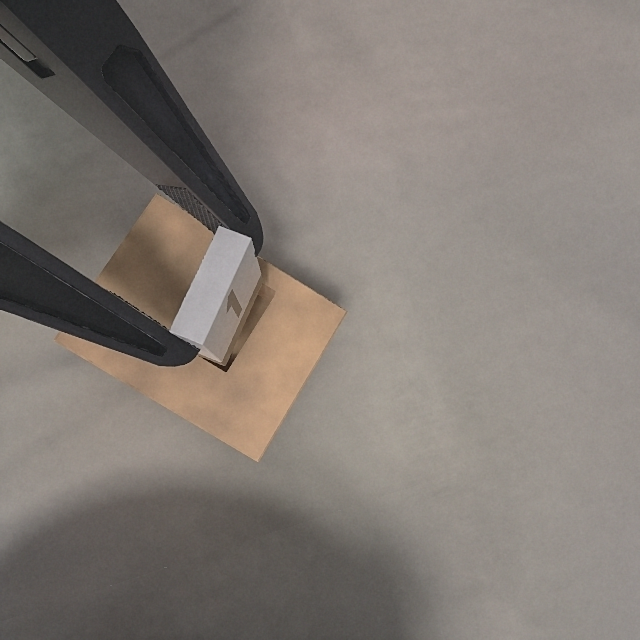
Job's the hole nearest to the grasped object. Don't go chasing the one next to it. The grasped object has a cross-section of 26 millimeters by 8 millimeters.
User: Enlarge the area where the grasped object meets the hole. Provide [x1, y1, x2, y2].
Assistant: [130, 200, 340, 410]
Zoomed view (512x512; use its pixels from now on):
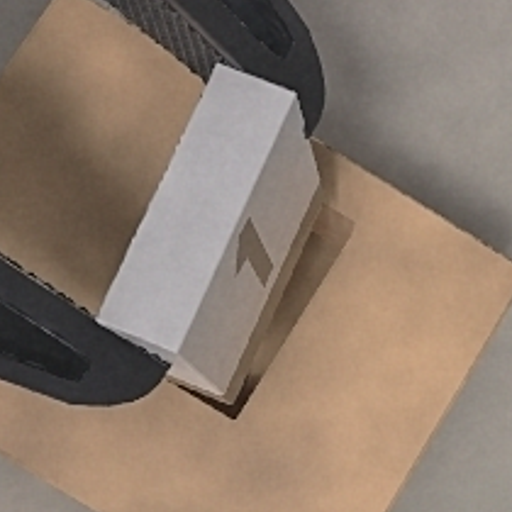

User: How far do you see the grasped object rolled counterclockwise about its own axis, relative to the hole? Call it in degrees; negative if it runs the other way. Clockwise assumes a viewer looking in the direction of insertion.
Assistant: 8.3

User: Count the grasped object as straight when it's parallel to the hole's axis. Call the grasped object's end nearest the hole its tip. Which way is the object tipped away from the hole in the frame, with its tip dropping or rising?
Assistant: dropping

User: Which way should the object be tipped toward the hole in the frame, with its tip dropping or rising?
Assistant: rising

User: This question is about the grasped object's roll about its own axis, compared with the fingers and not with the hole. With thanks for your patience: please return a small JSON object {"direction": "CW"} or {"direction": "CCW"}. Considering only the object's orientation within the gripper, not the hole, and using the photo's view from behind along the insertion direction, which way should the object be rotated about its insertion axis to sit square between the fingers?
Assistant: {"direction": "CW"}

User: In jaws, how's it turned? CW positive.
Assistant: -7.8°

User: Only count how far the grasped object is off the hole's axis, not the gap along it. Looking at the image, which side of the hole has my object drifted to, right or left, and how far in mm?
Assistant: Left, 1.5 mm

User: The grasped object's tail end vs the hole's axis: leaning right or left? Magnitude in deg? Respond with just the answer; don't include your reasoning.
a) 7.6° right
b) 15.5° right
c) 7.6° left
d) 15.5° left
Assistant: c

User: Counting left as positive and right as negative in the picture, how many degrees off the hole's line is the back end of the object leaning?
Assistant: 7.6°

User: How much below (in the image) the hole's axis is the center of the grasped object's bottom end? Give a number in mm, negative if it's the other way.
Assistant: -0.4

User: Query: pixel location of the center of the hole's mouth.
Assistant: [263, 300]

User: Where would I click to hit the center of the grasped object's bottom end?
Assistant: [250, 289]

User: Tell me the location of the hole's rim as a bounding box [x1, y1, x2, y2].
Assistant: [164, 182, 358, 421]

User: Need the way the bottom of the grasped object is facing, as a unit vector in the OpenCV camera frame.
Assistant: [-0.02, 0.22, 0.98]

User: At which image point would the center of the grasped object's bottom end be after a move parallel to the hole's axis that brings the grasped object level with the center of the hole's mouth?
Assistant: [250, 296]

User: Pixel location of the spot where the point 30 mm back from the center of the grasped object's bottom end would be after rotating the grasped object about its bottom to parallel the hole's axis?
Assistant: [249, 246]
